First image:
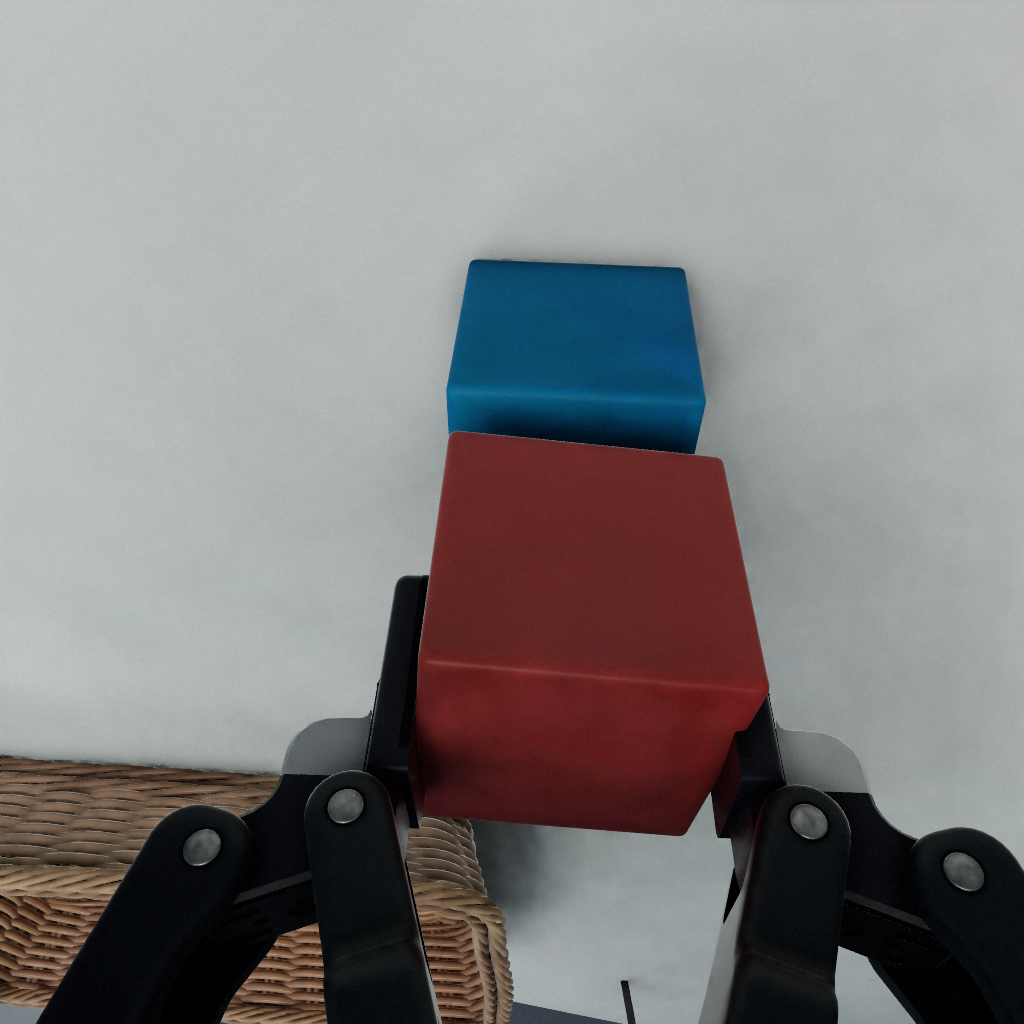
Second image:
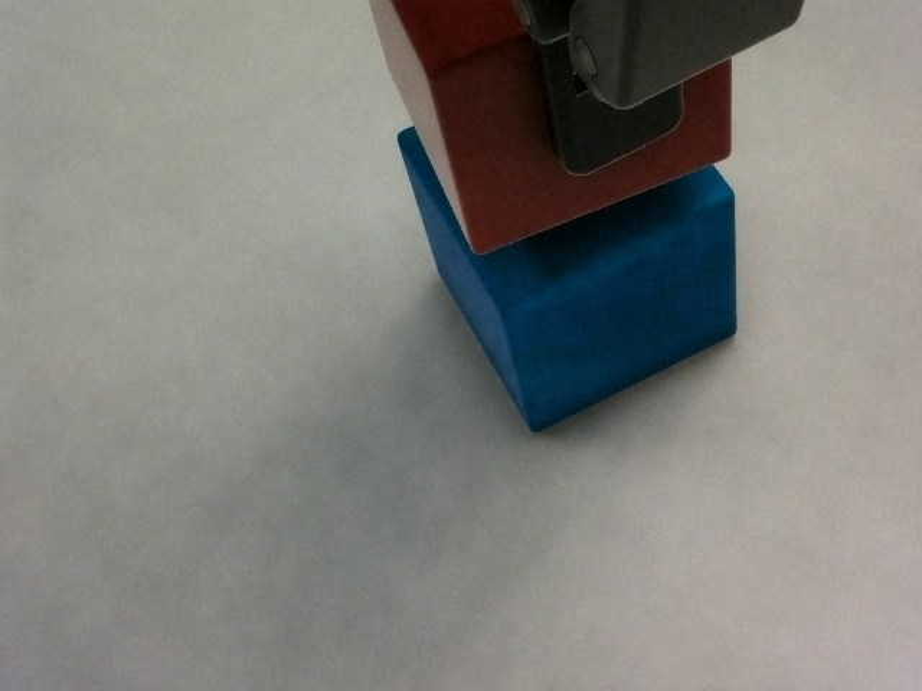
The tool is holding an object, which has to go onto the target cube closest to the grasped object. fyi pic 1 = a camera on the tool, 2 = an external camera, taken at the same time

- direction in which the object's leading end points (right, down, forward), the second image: [0.15, 0.51, 0.84]
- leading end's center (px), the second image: (553, 113)
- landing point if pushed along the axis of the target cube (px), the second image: (561, 159)
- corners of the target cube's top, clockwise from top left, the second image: (392, 131), (611, 28), (738, 192), (499, 309)
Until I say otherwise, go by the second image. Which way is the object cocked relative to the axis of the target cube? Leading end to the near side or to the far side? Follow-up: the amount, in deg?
far side, 1°
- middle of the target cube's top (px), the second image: (558, 160)
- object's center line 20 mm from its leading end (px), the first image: (568, 614)
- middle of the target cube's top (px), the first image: (568, 488)
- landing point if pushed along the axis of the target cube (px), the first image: (568, 486)
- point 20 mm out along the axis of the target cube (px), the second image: (546, 91)
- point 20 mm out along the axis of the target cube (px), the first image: (567, 560)
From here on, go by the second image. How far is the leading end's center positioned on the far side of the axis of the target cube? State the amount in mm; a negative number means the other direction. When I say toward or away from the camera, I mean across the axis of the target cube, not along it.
0.2
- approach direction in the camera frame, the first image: [0.06, -0.72, 0.69]
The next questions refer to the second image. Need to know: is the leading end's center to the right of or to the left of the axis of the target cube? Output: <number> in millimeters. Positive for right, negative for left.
0.6
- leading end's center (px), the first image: (567, 533)
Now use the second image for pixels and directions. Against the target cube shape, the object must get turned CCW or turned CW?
CCW
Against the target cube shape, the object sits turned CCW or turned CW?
CW
